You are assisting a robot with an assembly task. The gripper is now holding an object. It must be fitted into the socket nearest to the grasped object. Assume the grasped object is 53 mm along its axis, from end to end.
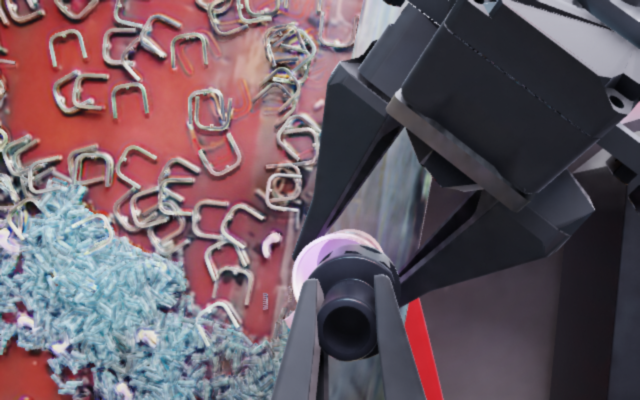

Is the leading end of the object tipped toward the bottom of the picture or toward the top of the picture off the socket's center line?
up
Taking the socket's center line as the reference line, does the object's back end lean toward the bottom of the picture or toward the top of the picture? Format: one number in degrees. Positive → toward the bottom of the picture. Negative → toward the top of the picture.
+3
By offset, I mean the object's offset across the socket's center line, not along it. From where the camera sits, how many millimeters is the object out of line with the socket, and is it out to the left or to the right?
5.8 mm, to the right
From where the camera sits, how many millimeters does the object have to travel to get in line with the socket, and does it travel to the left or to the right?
5.8 mm, to the left
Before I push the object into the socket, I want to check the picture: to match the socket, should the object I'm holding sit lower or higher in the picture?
higher
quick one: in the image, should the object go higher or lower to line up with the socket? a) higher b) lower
a
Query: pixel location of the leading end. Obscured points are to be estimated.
(356, 286)
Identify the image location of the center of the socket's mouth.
(338, 281)
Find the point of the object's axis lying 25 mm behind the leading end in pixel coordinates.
(352, 303)
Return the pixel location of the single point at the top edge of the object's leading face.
(356, 243)
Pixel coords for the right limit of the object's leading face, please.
(400, 287)
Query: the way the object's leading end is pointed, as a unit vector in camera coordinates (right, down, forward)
[0.11, -0.02, 0.99]
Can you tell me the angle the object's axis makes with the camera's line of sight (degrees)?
10
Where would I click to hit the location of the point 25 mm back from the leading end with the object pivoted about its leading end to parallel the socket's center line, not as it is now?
(352, 298)
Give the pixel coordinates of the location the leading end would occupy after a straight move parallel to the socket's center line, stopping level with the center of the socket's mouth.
(356, 285)
